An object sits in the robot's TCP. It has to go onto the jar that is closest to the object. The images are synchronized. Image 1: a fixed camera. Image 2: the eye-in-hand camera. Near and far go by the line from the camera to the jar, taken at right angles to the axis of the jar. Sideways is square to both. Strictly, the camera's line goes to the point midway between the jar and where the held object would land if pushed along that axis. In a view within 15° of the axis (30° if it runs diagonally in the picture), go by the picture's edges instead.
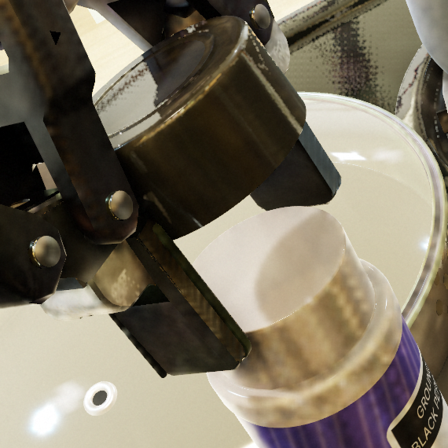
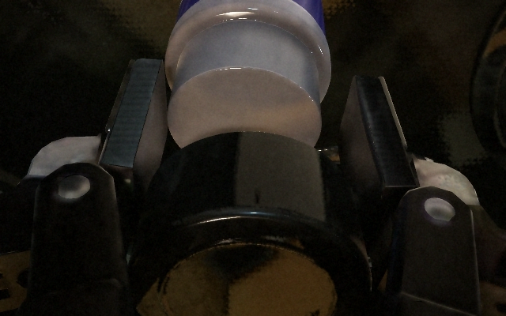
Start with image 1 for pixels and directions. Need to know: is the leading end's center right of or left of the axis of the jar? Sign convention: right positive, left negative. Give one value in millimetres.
1.6
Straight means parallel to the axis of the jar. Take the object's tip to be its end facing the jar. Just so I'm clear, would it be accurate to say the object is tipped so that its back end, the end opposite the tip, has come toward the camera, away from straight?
No
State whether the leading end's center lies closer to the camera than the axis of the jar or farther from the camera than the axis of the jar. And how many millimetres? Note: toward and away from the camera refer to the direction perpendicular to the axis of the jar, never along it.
2.0 mm farther
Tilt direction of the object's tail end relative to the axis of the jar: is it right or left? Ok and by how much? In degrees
8 degrees left
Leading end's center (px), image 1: (213, 167)
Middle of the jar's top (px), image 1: (260, 266)
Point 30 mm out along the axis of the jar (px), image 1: (197, 157)
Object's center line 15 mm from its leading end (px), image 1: (167, 109)
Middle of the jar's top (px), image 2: (243, 128)
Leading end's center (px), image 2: (250, 215)
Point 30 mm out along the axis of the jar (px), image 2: (236, 235)
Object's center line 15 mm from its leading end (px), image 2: (248, 273)
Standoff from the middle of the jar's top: 25.2 mm
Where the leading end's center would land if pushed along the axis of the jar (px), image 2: (254, 128)
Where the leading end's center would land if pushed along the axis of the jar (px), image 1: (264, 257)
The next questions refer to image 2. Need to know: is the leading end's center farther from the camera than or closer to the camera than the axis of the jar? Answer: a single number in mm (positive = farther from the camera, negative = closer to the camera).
-0.1
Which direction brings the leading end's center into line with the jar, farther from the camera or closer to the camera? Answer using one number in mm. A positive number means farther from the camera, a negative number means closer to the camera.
0.1
